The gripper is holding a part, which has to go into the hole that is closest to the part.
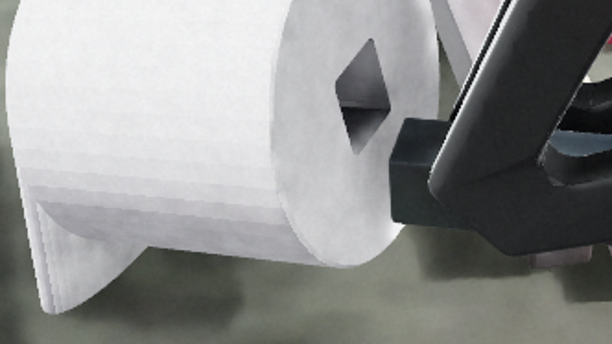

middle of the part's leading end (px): (396, 169)
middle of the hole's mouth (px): (363, 97)
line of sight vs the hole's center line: 61°
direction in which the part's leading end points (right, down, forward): [-0.96, -0.11, 0.26]
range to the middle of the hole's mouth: 20.8 cm
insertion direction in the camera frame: [-0.85, -0.11, 0.52]
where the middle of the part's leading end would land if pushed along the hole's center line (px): (356, 166)

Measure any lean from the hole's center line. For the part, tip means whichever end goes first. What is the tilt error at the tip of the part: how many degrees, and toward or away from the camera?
16° toward the camera

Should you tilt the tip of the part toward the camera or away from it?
away

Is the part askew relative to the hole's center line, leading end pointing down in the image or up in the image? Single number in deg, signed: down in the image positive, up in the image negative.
-1

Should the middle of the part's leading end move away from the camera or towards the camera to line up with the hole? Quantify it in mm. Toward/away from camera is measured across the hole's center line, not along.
away, 1 mm

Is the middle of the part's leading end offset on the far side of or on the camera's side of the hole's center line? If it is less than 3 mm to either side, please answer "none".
none
